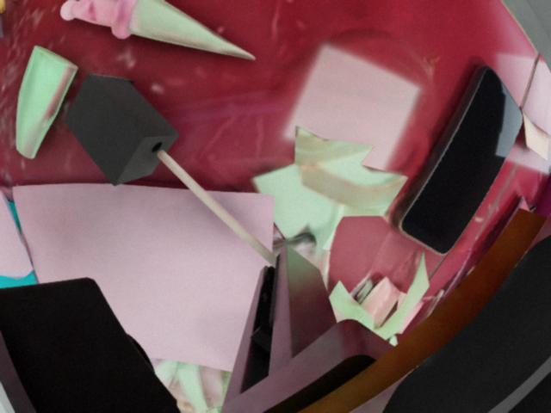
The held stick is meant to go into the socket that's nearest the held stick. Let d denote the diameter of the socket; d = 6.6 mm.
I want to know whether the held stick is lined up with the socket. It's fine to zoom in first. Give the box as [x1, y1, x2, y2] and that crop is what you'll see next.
[120, 120, 220, 220]
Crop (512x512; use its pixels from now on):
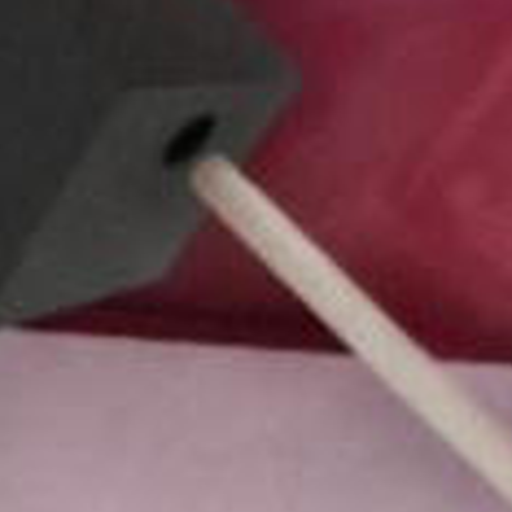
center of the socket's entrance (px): (189, 140)
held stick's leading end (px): (205, 169)
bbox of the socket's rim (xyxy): [162, 114, 215, 166]
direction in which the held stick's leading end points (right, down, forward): [-0.74, -0.66, 0.08]
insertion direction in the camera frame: [-0.71, -0.70, -0.07]
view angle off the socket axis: 67 degrees
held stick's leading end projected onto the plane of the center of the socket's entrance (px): (184, 146)
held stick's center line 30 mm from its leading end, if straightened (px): (417, 390)

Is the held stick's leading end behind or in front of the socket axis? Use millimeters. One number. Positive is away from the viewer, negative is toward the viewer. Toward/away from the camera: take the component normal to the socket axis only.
0.3

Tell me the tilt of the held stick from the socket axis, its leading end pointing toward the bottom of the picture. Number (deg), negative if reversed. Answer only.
1

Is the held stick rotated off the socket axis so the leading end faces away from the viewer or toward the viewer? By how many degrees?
away, 9 degrees

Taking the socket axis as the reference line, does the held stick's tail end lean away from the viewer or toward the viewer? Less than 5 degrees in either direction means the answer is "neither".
toward
